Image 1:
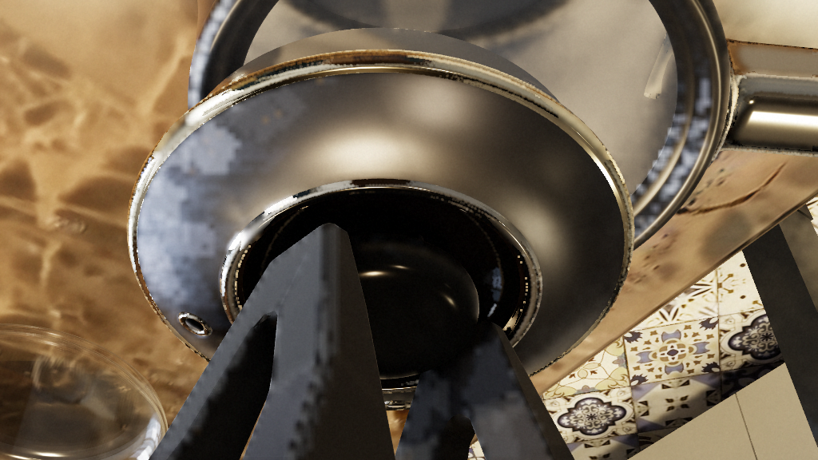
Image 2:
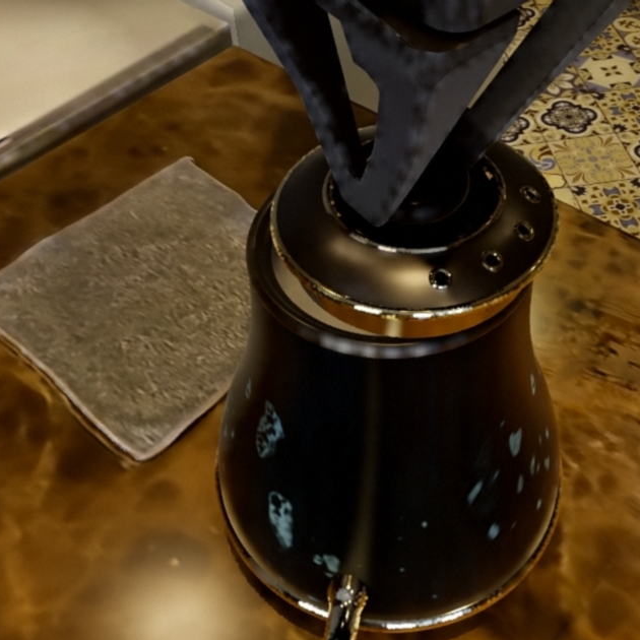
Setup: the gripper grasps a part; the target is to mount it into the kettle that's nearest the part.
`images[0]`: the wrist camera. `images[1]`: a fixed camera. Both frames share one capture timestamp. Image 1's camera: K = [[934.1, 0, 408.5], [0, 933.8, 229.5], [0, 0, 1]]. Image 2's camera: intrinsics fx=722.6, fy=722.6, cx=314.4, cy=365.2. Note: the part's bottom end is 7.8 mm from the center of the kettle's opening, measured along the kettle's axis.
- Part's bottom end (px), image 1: (383, 202)
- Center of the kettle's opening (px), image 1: (458, 140)
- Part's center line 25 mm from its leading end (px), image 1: (381, 315)
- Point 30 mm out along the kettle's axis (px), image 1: (470, 269)
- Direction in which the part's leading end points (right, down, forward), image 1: [-0.01, -0.70, 0.71]
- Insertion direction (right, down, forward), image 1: [-0.02, -0.70, 0.71]
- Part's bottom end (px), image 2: (409, 246)
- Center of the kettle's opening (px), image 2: (389, 235)
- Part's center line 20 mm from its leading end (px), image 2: (412, 193)
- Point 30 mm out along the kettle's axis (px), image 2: (390, 155)
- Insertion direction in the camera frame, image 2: [0.07, 0.60, 0.80]
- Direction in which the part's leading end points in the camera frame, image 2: [0.07, 0.60, 0.80]
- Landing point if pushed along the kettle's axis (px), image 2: (409, 265)
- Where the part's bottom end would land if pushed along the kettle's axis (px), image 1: (383, 172)
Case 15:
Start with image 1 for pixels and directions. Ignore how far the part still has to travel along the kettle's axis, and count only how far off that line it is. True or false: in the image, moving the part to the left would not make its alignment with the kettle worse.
False
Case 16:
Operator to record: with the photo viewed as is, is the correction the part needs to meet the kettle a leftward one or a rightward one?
Rightward
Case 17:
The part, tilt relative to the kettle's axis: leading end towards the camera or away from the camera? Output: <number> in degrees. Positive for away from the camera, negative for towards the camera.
-0.1
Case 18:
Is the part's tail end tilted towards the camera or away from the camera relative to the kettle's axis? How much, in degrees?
Away, 0.1°
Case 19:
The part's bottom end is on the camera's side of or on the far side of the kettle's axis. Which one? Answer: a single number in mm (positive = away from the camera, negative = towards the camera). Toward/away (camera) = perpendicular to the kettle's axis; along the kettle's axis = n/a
+6.4
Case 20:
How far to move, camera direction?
6.4 mm toward the camera.
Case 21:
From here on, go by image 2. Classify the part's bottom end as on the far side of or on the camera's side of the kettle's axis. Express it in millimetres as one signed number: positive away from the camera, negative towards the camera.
-13.3
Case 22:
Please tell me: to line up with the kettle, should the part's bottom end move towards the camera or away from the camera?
Away
